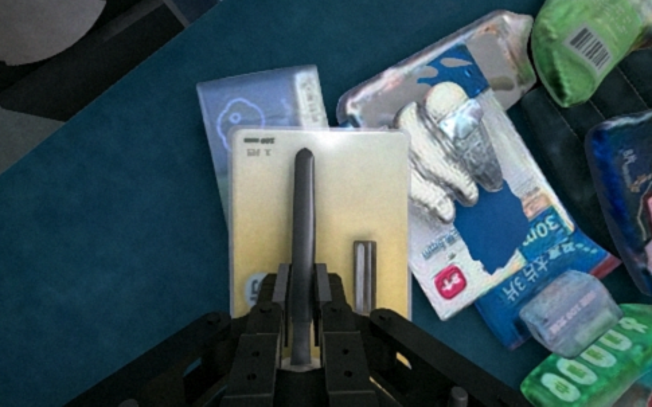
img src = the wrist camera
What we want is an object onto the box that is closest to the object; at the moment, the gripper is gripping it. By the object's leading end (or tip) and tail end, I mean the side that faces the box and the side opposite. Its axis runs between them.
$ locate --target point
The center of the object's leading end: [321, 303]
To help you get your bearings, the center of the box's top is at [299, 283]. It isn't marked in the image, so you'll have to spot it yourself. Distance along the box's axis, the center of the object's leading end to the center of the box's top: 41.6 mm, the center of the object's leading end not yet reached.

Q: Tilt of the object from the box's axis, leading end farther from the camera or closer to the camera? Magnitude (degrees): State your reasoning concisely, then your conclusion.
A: If it were straight, the object would be seen about 21° from end-on
It's seen about 17° from end-on
Its tail end leans 21 - 17 = 4° closer to the camera, so its leading end points farther from the camera
So: farther, 4°
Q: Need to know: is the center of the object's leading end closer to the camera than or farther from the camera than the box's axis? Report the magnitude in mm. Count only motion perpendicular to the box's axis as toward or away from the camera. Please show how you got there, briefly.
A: Leading end at [321, 303], box at [299, 283]
Gap along the axis ≈ 41.6 mm
Pushed straight on, it lands at [318, 280]
Its miss has a component of 1.8 px closer to the camera
Scale that way ≈ 1.5 px/mm
Offset = 1.8 / 1.5 = 1.2 mm
So: closer, 1.2 mm
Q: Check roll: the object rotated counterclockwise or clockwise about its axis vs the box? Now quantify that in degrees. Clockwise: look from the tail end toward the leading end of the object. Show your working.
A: Across its leading end, its midline runs from [227, 306] to [411, 301]
Matched to the box, that would run from [229, 324] to [409, 283]
So it's rolled about 11° clockwise
So: clockwise, 11°
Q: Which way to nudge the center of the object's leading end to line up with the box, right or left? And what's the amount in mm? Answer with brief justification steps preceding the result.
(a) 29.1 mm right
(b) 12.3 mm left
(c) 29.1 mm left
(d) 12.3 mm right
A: Leading end at [321, 303], box at [299, 283]
Gap along the axis ≈ 41.6 mm
Pushed straight on, it lands at [318, 280]
Its miss has a component of 18.8 px right
Scale that way ≈ 1.53 px/mm
Offset = 18.8 / 1.53 = 12.3 mm
So: b
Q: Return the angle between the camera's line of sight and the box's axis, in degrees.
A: 18°
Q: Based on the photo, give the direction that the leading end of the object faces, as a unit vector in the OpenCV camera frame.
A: [-0.09, 0.01, 1.00]
